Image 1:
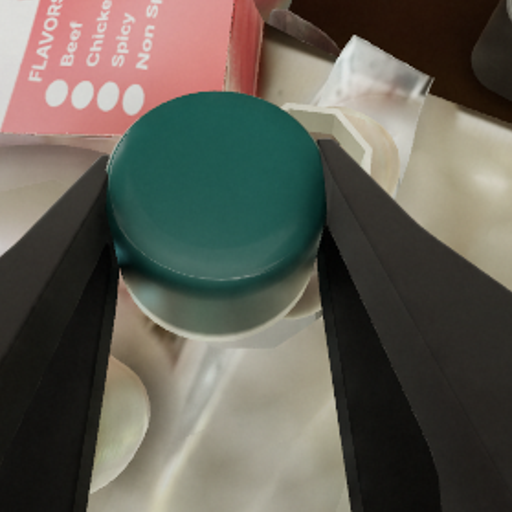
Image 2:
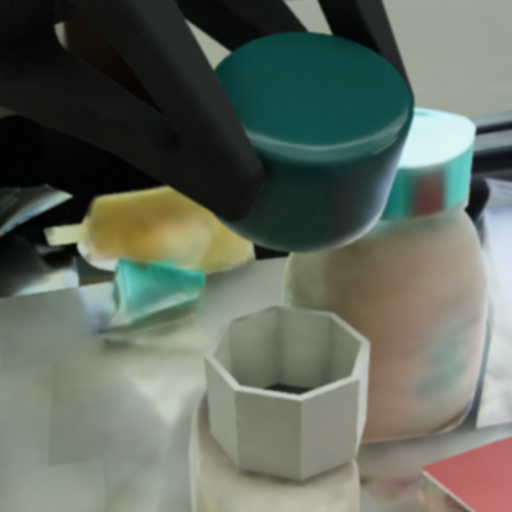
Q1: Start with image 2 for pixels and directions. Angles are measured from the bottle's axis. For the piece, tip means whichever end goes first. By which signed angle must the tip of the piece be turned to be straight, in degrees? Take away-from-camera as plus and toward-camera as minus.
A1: -21°

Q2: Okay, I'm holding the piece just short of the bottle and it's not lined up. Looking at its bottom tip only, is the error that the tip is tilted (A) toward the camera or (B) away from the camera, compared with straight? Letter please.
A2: B

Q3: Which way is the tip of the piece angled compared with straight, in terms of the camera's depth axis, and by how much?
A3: Away from the camera, 21°

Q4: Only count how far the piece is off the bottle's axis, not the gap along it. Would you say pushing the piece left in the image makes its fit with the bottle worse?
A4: No

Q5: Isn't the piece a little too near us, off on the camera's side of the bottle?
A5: No

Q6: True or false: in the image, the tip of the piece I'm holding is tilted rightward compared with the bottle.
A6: False

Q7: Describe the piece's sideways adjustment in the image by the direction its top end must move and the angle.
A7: Left, 8°

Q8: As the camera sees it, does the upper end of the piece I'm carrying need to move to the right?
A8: No
